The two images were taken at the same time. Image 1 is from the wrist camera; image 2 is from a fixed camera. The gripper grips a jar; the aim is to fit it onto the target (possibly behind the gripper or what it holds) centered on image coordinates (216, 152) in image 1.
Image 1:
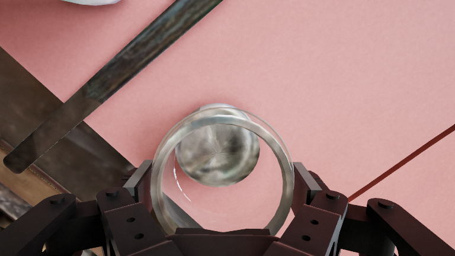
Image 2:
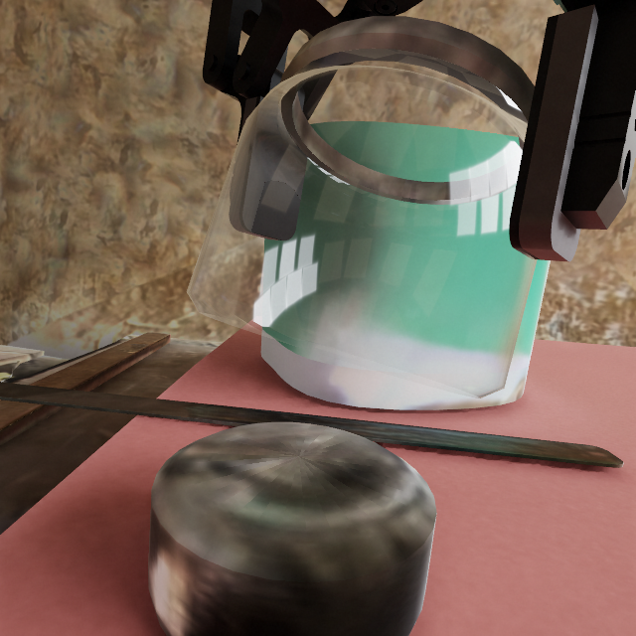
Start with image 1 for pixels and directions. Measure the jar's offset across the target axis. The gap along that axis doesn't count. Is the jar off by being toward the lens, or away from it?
Toward the lens, 3.8 mm.
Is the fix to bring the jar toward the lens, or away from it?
Away from the lens, 3.8 mm.
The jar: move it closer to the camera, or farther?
Farther
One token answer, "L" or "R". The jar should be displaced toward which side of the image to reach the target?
L
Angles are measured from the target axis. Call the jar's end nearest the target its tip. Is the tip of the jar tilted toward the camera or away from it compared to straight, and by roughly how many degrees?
Away from the camera, 18°
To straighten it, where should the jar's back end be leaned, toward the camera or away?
It should be leaned away from the camera.
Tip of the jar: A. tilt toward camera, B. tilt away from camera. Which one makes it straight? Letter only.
A
